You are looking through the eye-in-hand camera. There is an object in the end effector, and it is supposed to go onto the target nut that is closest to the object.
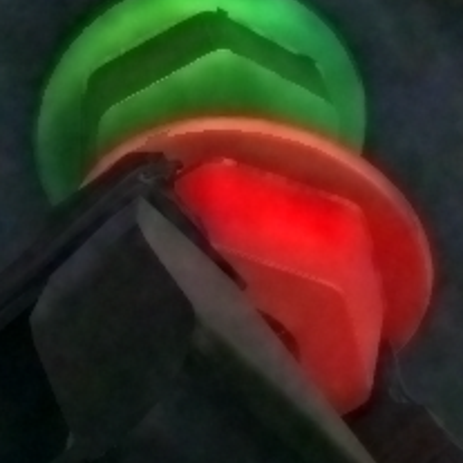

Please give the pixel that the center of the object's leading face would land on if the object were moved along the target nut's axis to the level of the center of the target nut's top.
[232, 203]
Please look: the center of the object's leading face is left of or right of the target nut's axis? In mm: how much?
Right, 0.5 mm
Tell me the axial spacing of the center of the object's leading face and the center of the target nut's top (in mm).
10.6 mm
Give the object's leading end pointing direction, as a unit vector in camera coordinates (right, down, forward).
[0.16, -0.60, 0.78]
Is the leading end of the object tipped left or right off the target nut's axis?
Right
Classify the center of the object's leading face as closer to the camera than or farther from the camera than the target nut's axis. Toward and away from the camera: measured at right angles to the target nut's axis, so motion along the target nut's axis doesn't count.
Farther
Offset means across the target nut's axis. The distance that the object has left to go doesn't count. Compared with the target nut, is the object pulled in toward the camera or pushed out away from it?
Pushed out
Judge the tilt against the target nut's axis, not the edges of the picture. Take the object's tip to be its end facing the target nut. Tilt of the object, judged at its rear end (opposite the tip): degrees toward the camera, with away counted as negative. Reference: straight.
-11°
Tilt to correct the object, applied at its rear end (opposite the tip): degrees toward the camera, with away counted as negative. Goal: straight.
11°
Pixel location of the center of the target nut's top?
[217, 179]
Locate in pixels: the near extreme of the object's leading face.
[186, 113]
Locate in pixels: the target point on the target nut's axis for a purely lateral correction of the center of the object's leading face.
[234, 227]
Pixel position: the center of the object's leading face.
[249, 252]
